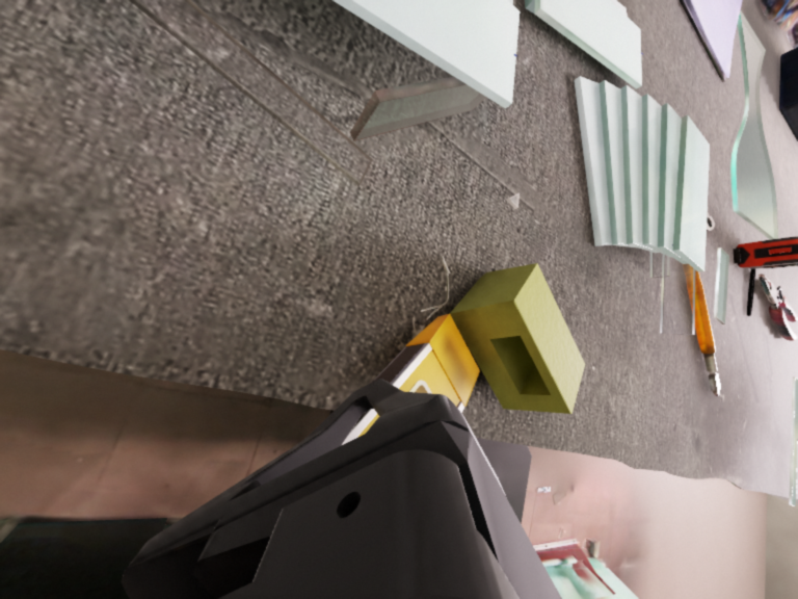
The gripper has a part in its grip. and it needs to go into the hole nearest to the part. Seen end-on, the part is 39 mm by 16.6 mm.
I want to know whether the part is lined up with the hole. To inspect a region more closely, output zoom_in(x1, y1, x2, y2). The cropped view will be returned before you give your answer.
zoom_in(380, 210, 640, 470)
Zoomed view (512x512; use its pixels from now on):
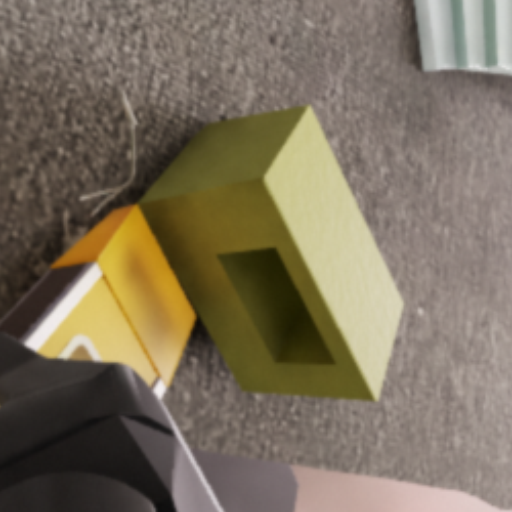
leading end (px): (156, 262)
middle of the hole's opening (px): (275, 308)
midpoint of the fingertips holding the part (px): (25, 427)
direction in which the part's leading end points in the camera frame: [0.56, -0.45, 0.69]
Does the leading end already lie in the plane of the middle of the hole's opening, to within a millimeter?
no
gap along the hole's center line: 9.2 mm
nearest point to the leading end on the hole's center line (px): (264, 330)
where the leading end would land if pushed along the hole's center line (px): (169, 244)
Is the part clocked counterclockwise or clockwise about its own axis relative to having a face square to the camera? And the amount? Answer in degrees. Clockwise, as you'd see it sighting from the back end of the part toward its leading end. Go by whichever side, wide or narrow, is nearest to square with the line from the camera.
34° clockwise
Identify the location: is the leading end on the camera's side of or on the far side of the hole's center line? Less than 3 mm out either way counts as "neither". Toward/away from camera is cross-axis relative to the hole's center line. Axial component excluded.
neither
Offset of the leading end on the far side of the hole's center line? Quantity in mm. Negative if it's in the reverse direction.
-0.7
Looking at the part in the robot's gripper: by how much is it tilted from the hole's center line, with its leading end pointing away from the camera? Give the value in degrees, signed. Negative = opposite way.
4
